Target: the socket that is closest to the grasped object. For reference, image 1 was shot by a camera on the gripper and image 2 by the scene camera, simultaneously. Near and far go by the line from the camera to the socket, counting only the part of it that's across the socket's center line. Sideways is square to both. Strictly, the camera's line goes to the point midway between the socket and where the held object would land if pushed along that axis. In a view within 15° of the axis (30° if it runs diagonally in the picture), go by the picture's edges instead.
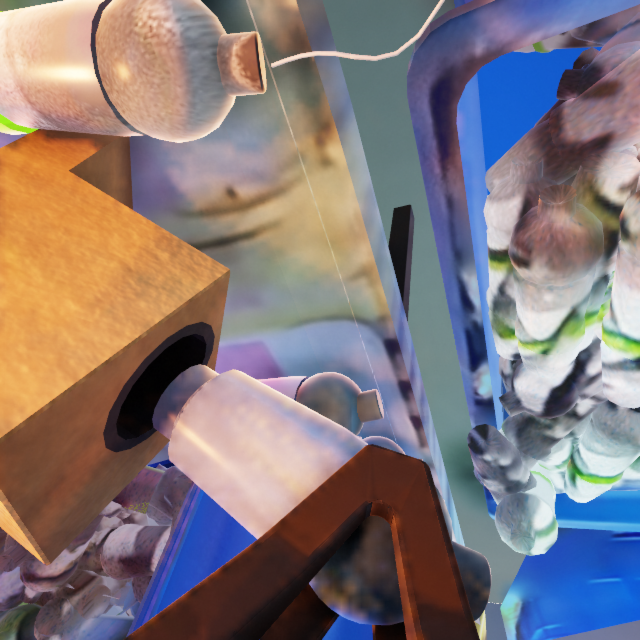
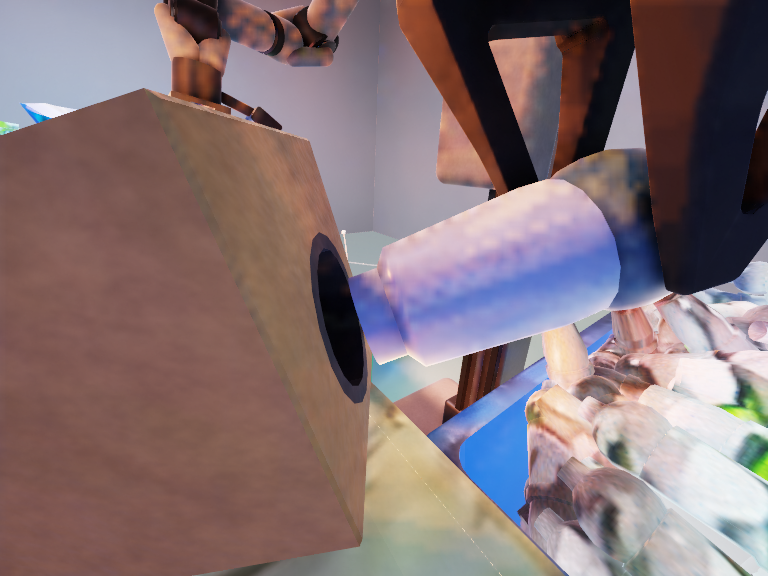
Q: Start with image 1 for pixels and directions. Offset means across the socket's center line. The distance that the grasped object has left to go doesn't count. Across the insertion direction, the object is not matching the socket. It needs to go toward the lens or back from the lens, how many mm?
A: Toward the lens, 3 mm.
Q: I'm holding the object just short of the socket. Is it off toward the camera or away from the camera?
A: It's off away from the camera.
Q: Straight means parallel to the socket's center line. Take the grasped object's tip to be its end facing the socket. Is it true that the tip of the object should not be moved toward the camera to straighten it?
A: No
